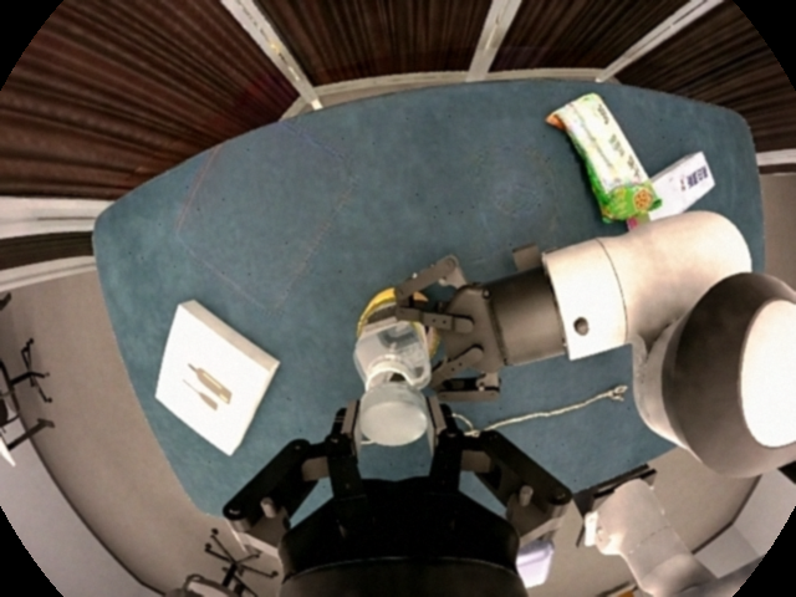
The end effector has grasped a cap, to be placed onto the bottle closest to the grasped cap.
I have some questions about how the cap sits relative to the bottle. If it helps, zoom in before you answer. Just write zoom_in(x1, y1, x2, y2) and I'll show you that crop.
zoom_in(330, 340, 480, 490)
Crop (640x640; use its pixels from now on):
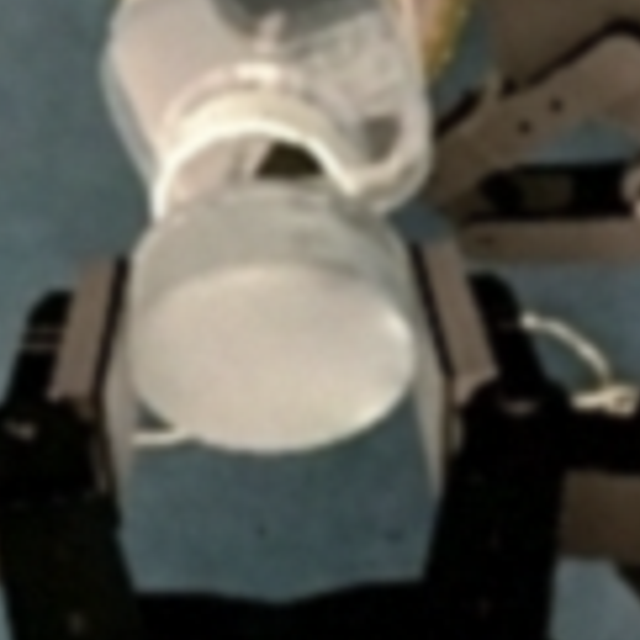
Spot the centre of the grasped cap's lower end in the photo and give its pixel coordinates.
(269,278)
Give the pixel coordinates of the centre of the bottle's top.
(254,213)
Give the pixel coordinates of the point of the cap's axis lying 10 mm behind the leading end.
(272,328)
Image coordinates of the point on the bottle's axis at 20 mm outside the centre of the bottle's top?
(245,273)
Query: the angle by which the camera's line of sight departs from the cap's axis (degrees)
45.7
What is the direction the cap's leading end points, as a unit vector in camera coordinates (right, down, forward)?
[-0.05, -0.44, 0.90]
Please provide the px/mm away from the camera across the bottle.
5.1
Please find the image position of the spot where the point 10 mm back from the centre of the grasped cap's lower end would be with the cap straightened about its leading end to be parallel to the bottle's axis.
(265,315)
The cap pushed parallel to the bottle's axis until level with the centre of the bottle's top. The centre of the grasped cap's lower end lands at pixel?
(280,183)
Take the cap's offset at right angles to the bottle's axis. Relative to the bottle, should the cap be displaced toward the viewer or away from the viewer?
Away from the viewer
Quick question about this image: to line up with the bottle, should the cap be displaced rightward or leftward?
It should be displaced leftward.
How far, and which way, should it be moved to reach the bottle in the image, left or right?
3.7 mm left
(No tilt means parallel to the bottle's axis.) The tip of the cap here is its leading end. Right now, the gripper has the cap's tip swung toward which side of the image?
Left
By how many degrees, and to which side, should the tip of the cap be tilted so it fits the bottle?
6.5° to the right
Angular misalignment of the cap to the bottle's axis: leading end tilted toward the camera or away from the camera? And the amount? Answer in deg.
13.6° toward
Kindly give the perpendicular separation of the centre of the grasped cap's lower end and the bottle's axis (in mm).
7.4
